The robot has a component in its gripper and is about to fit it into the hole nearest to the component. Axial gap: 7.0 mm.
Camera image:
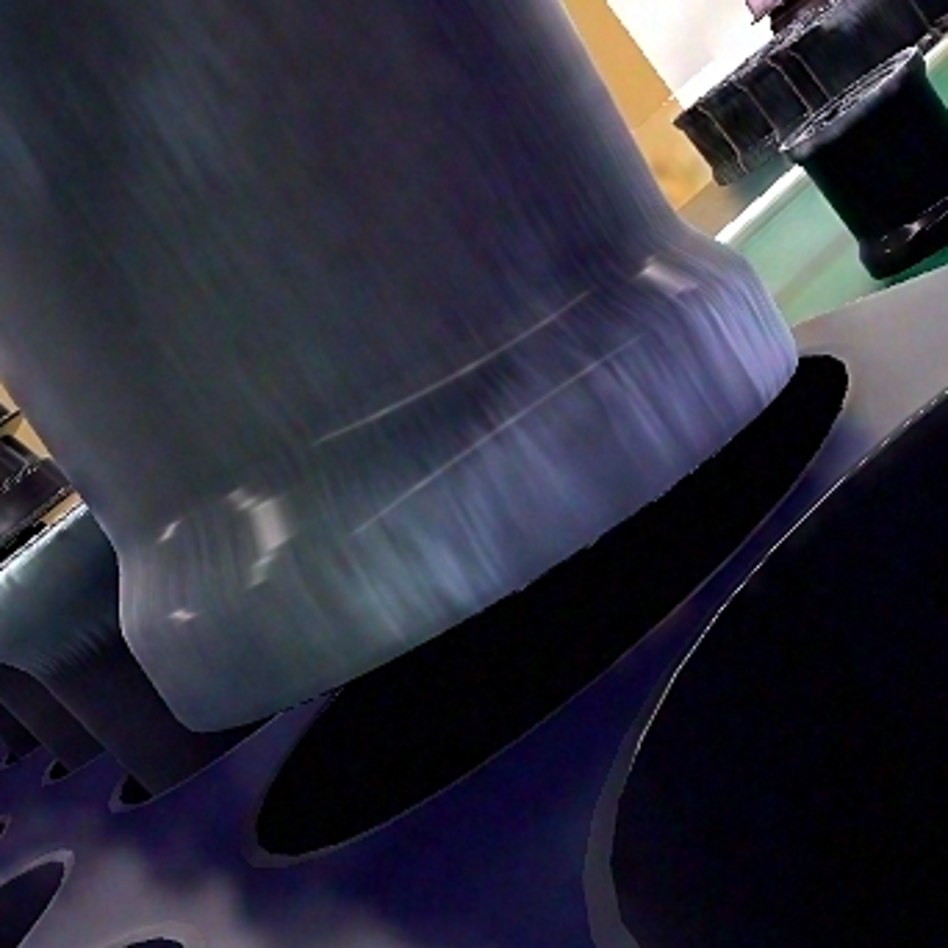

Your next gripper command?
Tilt the component's top 8° left, pivoting on its leading end. Shift the component 1 mm right and 4 mm towards the camera. Then guide it straight in.
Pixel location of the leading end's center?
[491, 533]
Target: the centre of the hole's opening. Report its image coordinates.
[543, 588]
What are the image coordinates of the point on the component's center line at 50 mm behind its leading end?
[217, 85]
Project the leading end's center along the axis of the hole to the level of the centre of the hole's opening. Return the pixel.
[534, 585]
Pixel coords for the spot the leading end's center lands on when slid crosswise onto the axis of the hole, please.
[499, 534]
